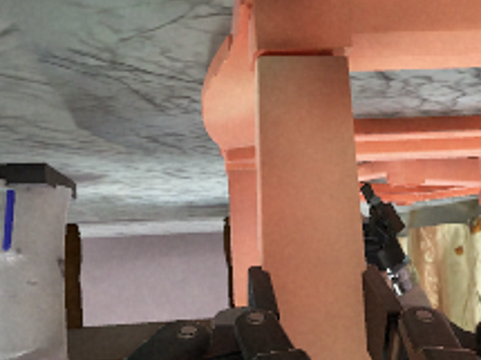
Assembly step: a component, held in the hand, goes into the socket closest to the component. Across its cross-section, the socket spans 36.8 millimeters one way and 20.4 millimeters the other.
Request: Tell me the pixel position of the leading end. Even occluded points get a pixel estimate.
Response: [299, 71]
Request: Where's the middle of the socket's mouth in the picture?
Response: [299, 60]
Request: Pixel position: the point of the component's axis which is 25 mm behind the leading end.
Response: [302, 127]
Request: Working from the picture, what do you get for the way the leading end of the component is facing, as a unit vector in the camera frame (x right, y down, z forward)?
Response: [-0.01, -0.97, 0.26]
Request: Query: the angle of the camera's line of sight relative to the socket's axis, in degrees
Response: 68.3
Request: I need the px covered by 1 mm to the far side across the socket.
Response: 0.9
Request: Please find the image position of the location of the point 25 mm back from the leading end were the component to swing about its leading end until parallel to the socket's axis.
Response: [302, 132]
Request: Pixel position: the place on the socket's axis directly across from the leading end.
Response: [300, 78]
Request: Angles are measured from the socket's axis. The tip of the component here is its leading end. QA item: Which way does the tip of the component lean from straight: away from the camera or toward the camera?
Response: The tip leans 13.7° away from the camera.
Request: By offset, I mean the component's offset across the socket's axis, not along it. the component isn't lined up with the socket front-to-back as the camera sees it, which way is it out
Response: forward, toward the camera
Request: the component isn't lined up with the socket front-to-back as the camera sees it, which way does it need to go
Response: back, away from the camera
